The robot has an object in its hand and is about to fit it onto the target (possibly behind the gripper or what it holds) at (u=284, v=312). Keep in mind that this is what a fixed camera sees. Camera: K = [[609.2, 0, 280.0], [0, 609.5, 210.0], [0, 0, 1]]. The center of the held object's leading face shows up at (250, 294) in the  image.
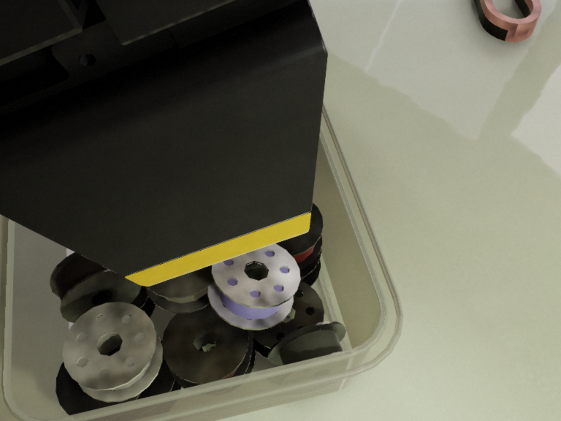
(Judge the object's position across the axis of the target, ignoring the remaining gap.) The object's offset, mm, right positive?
-8 mm
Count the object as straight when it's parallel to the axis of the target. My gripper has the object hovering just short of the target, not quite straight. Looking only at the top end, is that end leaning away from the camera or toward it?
Away from the camera.
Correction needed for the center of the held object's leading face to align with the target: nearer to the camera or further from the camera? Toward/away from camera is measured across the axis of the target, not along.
Further
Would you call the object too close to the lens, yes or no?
Yes
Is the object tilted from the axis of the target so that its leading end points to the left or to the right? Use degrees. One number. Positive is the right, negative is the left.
-13
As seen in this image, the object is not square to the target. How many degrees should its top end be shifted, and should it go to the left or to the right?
13 degrees, to the left
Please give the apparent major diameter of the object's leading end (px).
86
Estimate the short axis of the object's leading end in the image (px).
66
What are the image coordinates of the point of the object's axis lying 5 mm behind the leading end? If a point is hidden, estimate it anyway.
(253, 281)
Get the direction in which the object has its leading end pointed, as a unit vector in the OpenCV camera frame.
[-0.19, 0.72, 0.67]
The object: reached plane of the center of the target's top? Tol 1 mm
No
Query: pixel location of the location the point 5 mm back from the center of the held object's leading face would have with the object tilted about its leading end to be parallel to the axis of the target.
(249, 284)
